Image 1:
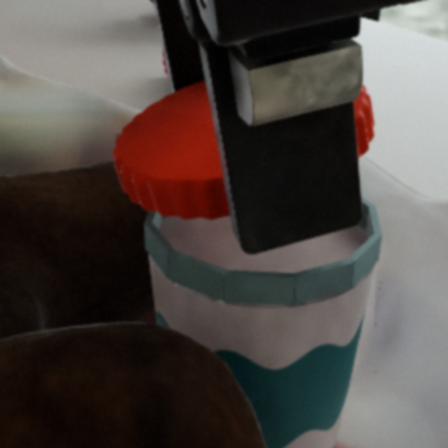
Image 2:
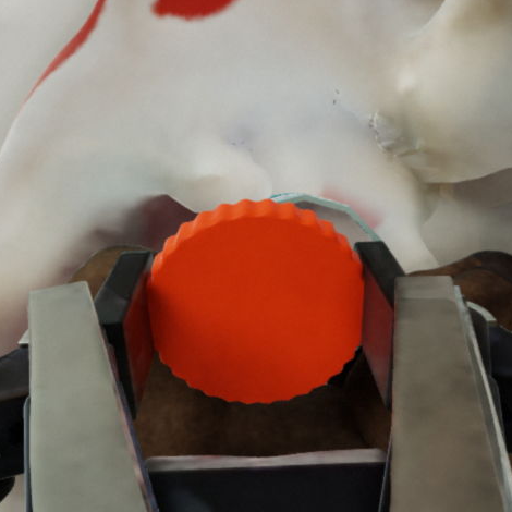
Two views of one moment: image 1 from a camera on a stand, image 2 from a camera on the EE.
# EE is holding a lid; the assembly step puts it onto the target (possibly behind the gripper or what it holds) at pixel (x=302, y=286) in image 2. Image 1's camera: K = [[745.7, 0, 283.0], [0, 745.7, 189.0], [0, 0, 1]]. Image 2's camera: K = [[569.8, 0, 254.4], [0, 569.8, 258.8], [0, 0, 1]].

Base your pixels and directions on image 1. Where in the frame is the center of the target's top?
(264, 213)
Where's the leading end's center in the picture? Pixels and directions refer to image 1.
(247, 149)
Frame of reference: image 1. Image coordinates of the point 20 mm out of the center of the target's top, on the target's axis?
(269, 117)
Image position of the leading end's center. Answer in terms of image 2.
(256, 299)
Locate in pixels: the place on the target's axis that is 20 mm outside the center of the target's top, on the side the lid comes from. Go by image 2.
(311, 309)
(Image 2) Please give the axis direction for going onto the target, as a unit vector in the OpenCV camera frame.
[-0.02, -0.20, 0.98]
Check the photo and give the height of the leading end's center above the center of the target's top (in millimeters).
8.7 mm
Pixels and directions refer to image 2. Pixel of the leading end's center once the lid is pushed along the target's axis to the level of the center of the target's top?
(256, 290)
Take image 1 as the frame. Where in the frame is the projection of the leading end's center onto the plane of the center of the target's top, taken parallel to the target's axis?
(246, 188)
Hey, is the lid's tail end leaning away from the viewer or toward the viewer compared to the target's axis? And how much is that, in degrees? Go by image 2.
away, 14.9°
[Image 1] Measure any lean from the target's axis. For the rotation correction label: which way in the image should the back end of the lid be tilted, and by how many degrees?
Right, 14.6°
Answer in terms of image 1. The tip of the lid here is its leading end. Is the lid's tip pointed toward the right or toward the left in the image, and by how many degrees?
Toward the right, 14.6°
